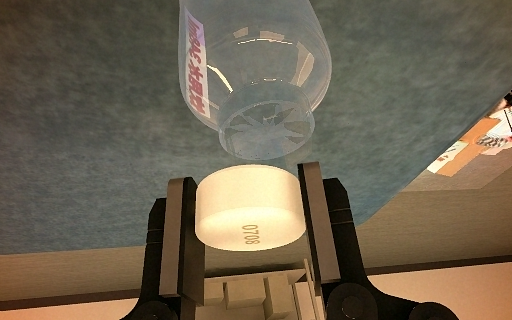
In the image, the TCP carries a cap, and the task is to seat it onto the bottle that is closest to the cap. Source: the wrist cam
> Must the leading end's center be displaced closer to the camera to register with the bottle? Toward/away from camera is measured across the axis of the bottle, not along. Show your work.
Leading end at (248, 189), bottle at (270, 151)
Gap along the axis ≈ 8.8 mm
Pushed straight on, it lands at (245, 167)
Its miss has a component of 11.5 px farther from the camera
Scale that way ≈ 1.54 px/mm
Offset = 11.5 / 1.54 = 7.5 mm
Answer: yes

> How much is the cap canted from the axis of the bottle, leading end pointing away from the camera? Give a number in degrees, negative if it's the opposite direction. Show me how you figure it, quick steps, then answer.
Leading end at (248, 189)
10 mm back along its center line: (250, 216)
If it were straight, that would be at (252, 215)
The difference has a component of 0.3 px farther from the camera
At about 1.26 px/mm, that's 0.3 / 1.26 = 0.2 mm
Its back end leans asin(0.2 / 10) = 1° that way, so its leading end points closer to the camera
Answer: -1

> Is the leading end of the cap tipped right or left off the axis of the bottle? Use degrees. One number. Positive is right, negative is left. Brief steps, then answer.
Leading end at (248, 189)
10 mm back along its center line: (250, 216)
If it were straight, that would be at (252, 215)
The difference has a component of 2.7 px left
At about 3.02 px/mm, that's 2.7 / 3.02 = 0.9 mm
Its back end leans asin(0.9 / 10) = 5° that way, so its leading end points right
Answer: 5
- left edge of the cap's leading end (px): (197, 194)
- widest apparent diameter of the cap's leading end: 104 px
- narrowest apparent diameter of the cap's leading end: 47 px
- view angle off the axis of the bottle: 56°
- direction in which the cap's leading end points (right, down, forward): [-0.06, -0.85, 0.52]
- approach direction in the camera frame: [-0.14, -0.83, 0.54]
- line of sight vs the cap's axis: 63°
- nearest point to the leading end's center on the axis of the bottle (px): (275, 173)
